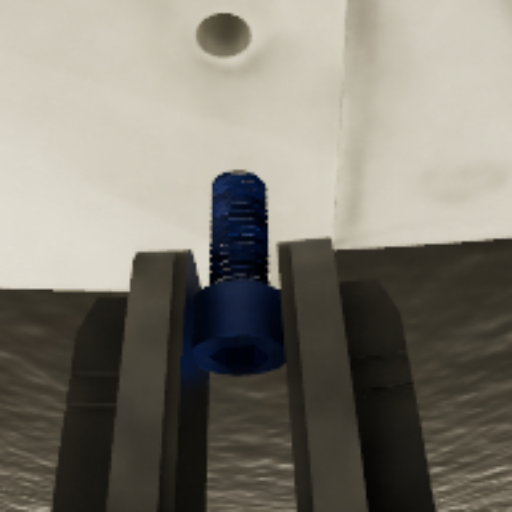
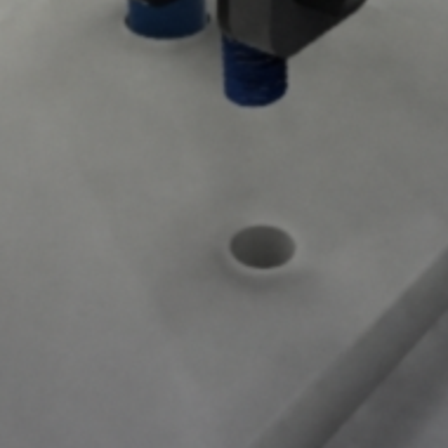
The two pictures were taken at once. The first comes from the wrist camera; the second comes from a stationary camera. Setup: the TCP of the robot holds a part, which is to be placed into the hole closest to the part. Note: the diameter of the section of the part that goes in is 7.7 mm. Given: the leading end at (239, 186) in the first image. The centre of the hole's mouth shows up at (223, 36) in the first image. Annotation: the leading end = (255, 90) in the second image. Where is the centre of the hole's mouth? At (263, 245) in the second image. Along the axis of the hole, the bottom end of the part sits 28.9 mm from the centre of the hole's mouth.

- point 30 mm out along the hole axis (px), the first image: (219, 168)
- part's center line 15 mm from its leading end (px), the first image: (239, 277)
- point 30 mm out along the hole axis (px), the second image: (266, 61)
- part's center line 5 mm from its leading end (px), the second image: (254, 56)
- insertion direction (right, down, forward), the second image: [0.00, 0.87, 0.49]
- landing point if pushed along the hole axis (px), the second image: (253, 271)
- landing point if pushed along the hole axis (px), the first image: (239, 59)
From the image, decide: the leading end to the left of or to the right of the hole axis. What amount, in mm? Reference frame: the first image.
right, 2.7 mm
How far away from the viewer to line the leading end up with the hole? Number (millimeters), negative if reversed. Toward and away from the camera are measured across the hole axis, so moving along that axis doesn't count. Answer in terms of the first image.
-4.8
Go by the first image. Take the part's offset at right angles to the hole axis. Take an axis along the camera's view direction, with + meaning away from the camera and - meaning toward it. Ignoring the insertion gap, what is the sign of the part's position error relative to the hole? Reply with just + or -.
+
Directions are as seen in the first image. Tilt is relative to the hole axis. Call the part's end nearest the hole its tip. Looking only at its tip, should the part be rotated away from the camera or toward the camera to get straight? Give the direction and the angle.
Away from the camera, 3.8°
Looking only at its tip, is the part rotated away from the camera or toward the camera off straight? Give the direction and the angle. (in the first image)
Toward the camera, 3.8°
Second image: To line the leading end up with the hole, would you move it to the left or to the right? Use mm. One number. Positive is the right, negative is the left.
+1.2
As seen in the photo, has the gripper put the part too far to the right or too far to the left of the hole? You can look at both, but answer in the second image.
It has put it too far to the left.
